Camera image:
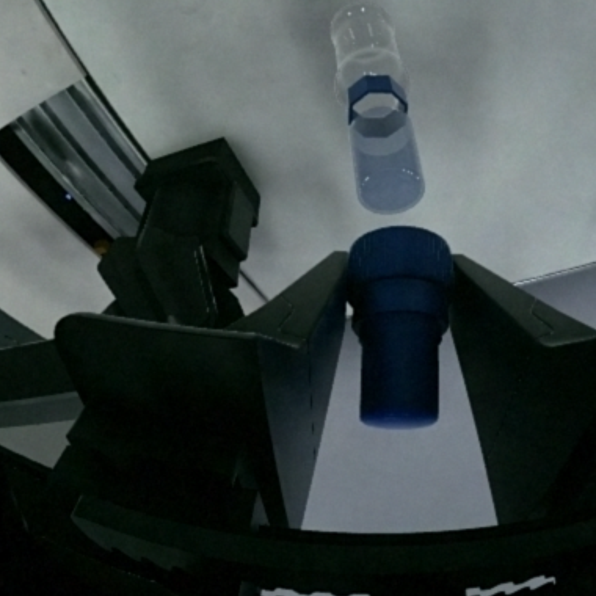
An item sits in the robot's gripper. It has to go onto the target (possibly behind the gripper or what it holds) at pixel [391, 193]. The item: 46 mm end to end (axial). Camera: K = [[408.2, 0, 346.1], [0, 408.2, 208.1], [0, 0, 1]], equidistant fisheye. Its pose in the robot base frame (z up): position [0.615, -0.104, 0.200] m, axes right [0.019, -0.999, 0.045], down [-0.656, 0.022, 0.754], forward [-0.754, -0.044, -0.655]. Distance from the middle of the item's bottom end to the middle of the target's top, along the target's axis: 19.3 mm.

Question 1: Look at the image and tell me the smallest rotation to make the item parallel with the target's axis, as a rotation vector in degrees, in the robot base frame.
[6, 1, 0]
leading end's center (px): [399, 256]

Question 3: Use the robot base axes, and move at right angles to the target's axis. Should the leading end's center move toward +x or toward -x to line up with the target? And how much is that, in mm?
+x, 4.4 mm

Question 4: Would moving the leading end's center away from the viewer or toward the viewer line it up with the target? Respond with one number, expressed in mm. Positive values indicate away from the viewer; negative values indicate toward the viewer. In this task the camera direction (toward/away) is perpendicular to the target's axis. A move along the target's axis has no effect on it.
-4.4
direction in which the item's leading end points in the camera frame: [0.07, -0.76, 0.65]

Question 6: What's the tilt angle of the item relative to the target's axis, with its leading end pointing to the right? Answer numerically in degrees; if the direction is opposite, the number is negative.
6

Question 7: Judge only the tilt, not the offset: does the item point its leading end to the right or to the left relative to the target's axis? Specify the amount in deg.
right, 6°

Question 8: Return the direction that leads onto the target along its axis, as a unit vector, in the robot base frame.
[0.00, 0.00, -1.00]
